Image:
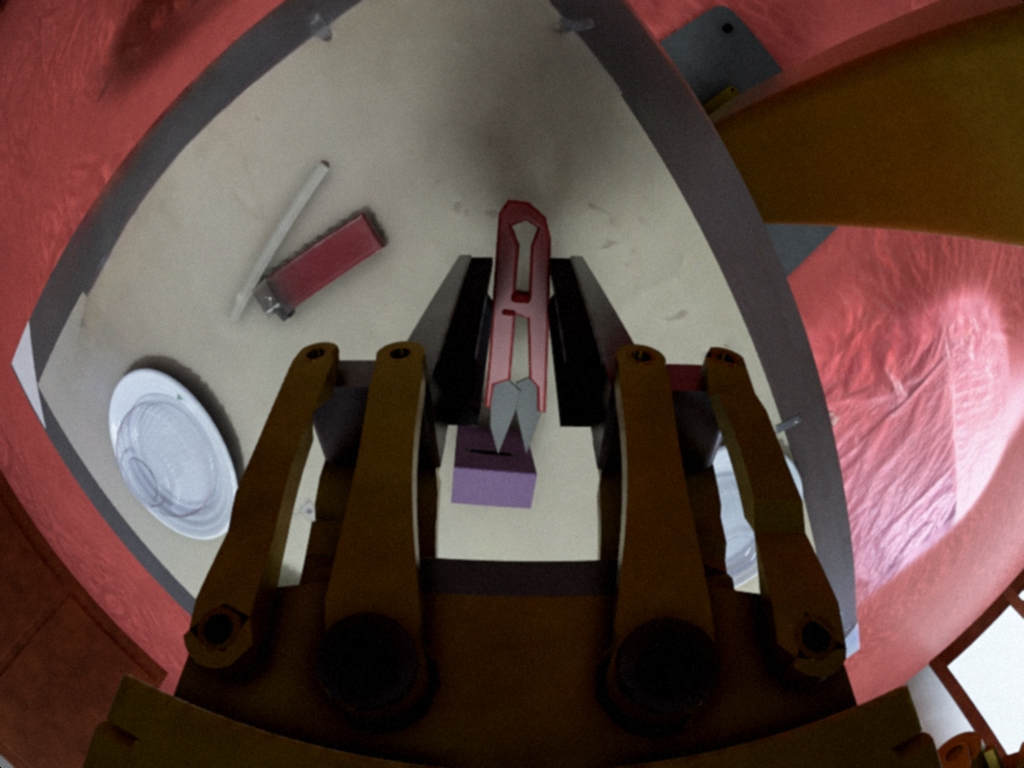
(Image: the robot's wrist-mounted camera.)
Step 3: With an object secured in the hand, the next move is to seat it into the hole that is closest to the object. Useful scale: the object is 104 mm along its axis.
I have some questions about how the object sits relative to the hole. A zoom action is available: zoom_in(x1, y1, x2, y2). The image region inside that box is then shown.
zoom_in(360, 220, 680, 540)
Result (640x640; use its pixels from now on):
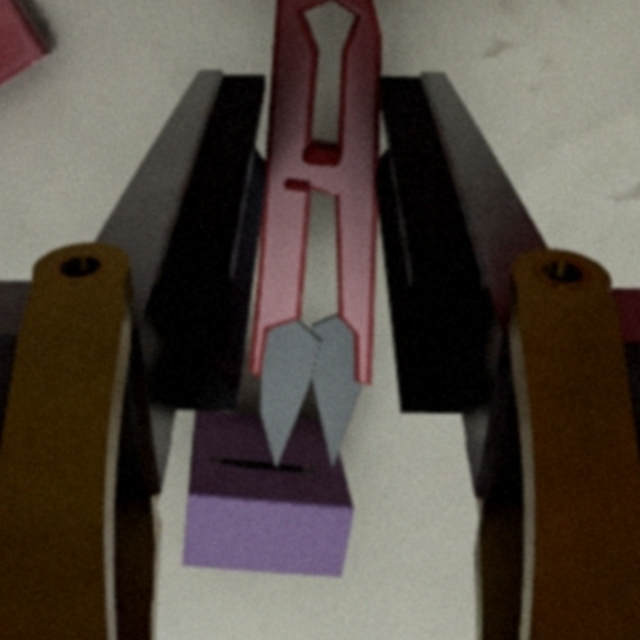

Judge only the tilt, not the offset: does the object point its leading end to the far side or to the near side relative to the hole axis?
far side

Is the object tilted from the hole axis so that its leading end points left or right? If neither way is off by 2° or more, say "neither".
right

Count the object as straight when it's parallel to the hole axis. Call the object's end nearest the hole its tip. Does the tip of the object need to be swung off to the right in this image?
No.

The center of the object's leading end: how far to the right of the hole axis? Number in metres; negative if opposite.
0.0094

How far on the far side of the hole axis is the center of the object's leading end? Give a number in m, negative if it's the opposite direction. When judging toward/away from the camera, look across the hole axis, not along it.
-0.0217
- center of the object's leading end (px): (304, 467)
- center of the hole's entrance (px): (262, 465)
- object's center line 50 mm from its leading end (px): (317, 252)
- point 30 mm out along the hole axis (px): (277, 351)
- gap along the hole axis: 0.0125 m
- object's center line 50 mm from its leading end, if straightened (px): (337, 242)
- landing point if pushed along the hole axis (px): (296, 516)
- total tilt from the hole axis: 10°
